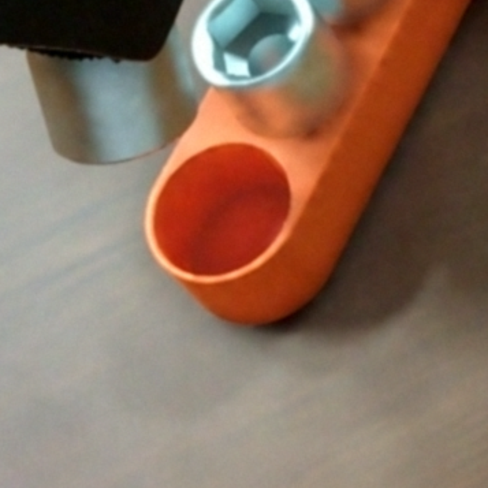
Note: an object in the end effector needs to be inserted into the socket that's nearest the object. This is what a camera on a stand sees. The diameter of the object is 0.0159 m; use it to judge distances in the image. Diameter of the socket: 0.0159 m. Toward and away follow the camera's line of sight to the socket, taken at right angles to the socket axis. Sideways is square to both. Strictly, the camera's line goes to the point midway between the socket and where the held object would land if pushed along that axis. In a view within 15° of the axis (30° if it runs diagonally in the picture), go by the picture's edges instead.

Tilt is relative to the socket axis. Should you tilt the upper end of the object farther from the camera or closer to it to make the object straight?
closer
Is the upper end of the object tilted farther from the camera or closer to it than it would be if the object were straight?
farther
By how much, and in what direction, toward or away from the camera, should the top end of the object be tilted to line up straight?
23° toward the camera
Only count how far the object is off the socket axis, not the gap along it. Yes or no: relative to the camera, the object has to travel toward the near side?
Yes
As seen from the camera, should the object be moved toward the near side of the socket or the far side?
near
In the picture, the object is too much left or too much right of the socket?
Too much left
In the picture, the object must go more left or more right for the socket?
More right
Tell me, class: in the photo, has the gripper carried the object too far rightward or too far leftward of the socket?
It has carried it too far leftward.
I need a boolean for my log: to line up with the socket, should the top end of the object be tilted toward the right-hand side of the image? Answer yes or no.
no
